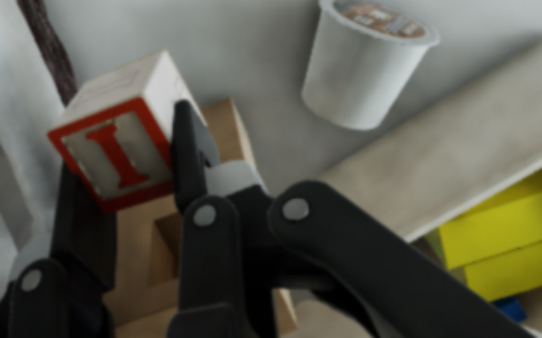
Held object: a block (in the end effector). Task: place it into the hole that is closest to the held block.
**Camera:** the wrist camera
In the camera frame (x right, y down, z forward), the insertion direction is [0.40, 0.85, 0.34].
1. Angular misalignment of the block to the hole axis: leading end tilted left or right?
right

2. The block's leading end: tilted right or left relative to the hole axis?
right

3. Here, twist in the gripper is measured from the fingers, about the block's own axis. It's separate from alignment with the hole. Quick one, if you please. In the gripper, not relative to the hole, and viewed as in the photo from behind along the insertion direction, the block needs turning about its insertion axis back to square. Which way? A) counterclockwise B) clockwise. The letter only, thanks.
A

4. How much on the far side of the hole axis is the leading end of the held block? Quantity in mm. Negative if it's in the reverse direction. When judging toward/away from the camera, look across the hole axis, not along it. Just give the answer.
0.1

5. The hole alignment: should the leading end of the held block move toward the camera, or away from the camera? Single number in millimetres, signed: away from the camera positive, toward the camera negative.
-0.1

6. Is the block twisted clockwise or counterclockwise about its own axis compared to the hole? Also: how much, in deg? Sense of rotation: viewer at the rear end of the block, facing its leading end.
clockwise, 10°

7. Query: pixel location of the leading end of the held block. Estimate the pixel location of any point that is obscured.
(158, 168)

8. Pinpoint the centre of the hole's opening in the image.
(193, 236)

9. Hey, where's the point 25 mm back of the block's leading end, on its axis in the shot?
(117, 100)

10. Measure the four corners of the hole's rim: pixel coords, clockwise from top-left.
(152, 220), (232, 191), (242, 254), (146, 288)

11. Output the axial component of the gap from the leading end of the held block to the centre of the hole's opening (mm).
26.9 mm

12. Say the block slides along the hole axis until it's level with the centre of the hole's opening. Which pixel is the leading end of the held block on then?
(193, 235)

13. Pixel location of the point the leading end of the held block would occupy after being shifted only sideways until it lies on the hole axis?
(157, 169)
